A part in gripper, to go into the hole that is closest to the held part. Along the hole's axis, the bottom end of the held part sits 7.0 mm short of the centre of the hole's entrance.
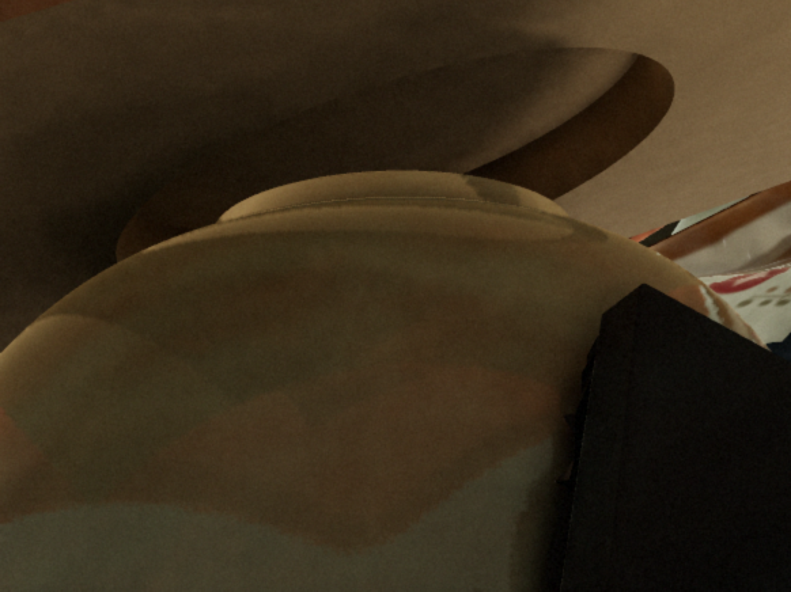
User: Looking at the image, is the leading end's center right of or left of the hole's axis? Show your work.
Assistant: Leading end at (396,235), hole at (411,182)
Gap along the axis ≈ 7.0 mm
Pushed straight in, it lands at (381,187)
Its miss has a component of 30.5 px left
Scale that way ≈ 7.65 px/mm
Offset = 30.5 / 7.65 = 4.0 mm
Answer: left
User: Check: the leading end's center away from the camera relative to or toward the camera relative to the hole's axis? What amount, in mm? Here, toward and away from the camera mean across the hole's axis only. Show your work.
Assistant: Leading end at (396,235), hole at (411,182)
Gap along the axis ≈ 7.0 mm
Pushed straight in, it lands at (381,187)
Its miss has a component of 4.6 px toward the camera
Scale that way ≈ 2.27 px/mm
Offset = 4.6 / 2.27 = 2.0 mm
Answer: toward, 2.0 mm
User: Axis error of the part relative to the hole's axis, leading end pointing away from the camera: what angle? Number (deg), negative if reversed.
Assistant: 5
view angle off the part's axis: 70°
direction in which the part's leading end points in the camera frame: [-0.09, -0.90, 0.44]
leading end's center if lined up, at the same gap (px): (427,229)
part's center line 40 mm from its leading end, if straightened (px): (492,533)
